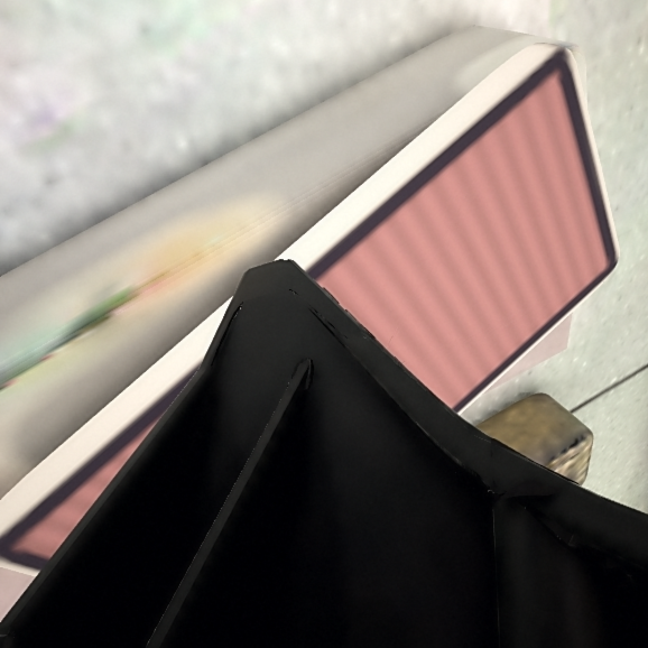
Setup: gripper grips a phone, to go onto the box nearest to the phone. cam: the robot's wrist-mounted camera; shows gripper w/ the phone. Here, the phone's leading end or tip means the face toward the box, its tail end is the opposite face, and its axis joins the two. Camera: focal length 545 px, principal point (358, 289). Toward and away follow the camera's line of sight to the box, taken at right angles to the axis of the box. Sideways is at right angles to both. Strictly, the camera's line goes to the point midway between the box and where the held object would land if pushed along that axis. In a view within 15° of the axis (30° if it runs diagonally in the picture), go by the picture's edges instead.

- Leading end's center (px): (355, 361)
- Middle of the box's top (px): (338, 336)
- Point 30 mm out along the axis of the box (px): (395, 404)
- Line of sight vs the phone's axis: 47 degrees
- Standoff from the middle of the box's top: 8.0 mm
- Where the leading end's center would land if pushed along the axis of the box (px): (341, 345)

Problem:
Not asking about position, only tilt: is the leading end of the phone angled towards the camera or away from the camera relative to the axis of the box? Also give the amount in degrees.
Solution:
1 degree away

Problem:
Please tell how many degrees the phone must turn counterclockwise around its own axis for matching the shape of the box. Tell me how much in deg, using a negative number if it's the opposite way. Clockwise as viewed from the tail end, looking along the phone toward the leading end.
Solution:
-12

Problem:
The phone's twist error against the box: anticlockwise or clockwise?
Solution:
The twist error is anticlockwise.

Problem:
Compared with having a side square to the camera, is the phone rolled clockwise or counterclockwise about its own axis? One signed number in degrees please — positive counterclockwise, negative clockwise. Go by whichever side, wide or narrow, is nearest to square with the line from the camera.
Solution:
3

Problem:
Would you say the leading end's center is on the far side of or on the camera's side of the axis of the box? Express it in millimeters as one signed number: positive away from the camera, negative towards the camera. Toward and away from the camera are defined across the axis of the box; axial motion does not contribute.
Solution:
3.5

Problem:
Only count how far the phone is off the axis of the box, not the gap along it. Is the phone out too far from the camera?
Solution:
Yes
